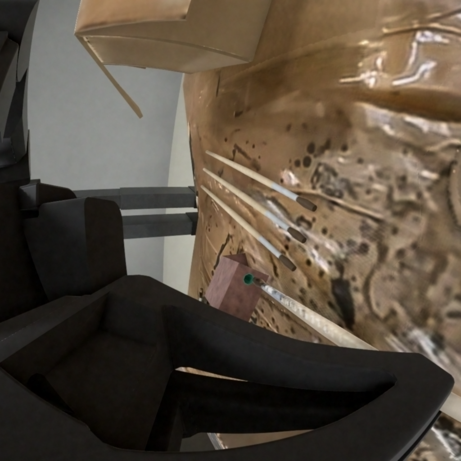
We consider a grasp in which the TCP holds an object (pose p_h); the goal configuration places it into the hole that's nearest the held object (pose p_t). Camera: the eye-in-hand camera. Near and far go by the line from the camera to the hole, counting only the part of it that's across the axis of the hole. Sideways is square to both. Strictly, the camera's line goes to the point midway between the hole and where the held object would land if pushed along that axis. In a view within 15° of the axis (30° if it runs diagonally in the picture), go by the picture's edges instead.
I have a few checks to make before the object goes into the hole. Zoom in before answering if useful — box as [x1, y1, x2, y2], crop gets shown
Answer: [230, 240, 330, 340]
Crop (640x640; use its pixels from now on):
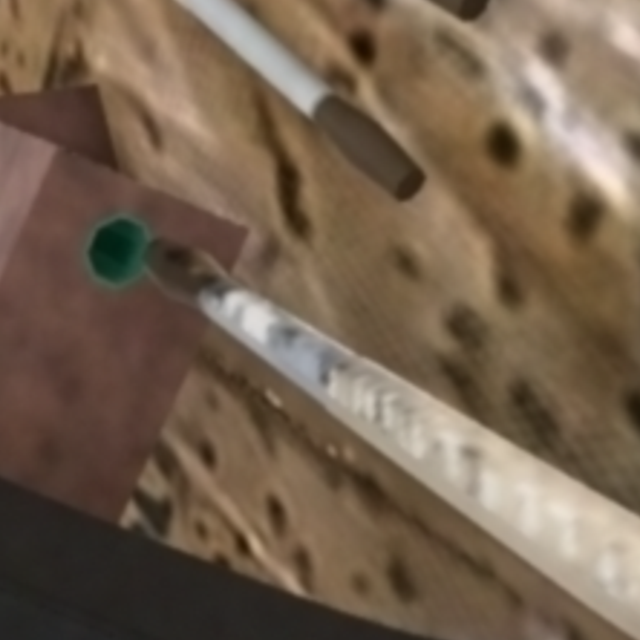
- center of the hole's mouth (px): [119, 251]
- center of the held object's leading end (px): [161, 256]
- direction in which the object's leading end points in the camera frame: [-0.23, -0.03, 0.97]
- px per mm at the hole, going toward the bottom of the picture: 9.3
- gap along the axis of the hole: 10 mm
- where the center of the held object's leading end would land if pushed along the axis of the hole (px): [127, 239]
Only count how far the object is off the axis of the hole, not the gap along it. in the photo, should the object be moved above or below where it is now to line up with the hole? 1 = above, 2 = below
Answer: 2
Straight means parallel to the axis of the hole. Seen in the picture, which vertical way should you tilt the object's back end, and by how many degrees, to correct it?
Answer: Up, 3°
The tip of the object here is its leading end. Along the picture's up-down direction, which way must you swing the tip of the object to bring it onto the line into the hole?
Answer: Downward
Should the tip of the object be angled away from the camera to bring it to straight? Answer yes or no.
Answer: no
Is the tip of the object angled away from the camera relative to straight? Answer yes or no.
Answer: yes
